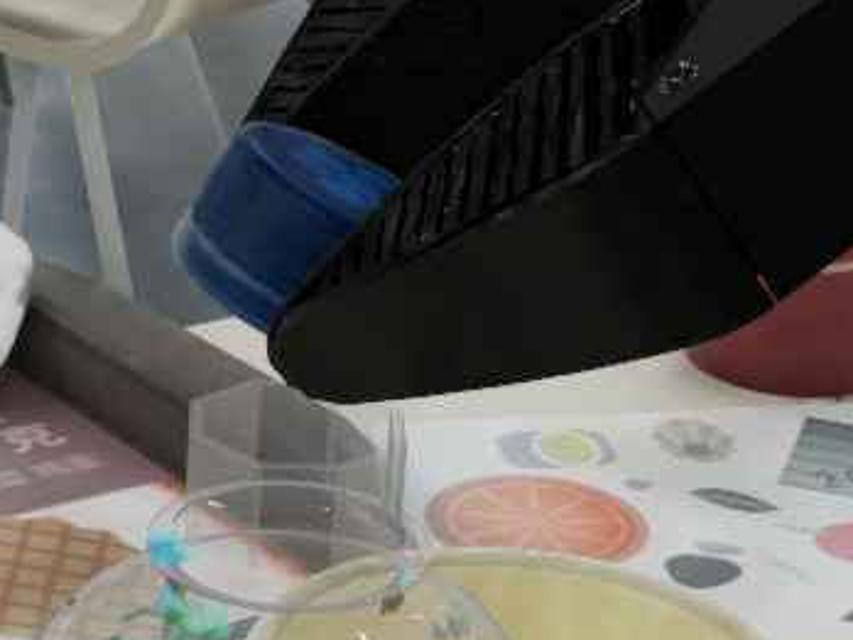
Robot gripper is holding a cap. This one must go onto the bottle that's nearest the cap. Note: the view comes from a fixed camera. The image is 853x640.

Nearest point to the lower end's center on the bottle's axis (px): (301, 361)
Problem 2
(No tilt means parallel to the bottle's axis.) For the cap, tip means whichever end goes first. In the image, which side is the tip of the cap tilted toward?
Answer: Left
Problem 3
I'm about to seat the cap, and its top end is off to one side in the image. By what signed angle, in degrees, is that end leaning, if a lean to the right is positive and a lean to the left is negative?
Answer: 25°
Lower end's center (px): (289, 305)
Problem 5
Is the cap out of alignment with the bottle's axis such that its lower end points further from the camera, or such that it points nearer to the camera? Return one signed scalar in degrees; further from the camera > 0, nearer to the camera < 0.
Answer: -4
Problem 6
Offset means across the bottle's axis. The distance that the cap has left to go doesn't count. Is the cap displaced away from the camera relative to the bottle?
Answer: Yes
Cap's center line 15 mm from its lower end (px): (351, 196)
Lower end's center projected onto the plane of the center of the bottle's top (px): (285, 365)
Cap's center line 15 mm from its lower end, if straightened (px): (296, 184)
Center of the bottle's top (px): (297, 423)
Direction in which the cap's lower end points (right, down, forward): [-0.51, 0.83, 0.23]
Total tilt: 25 degrees
